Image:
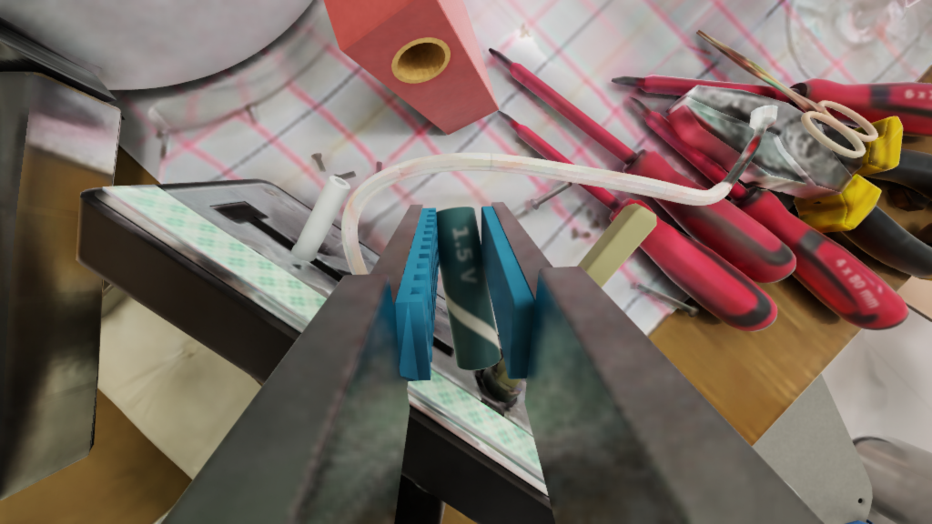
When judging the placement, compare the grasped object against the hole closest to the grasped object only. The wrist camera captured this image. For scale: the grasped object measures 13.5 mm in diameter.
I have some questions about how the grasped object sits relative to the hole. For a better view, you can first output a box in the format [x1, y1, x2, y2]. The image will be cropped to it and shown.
[310, 0, 720, 410]
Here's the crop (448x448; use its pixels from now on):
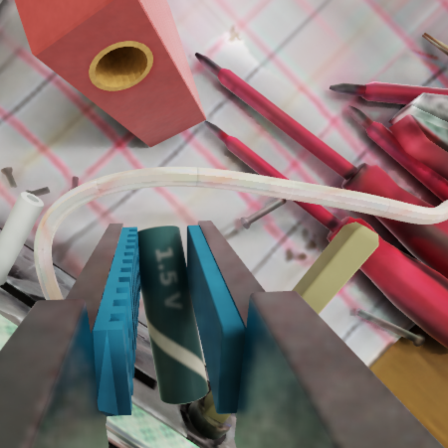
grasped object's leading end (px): (155, 230)
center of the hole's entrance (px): (121, 68)
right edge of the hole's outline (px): (147, 59)
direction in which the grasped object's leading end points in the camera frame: [-0.18, -0.98, 0.01]
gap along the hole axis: 44.5 mm
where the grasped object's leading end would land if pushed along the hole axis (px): (105, 78)
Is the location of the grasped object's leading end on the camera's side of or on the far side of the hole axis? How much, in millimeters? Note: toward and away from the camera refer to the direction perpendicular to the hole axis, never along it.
1.5 mm to the far side
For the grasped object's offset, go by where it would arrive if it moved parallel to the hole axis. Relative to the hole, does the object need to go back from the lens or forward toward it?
Forward toward the lens, 1.5 mm.
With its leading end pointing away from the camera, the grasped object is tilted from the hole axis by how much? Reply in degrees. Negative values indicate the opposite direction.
+1
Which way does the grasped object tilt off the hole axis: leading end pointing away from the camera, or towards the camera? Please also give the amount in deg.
1° away
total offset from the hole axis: 5.3 mm
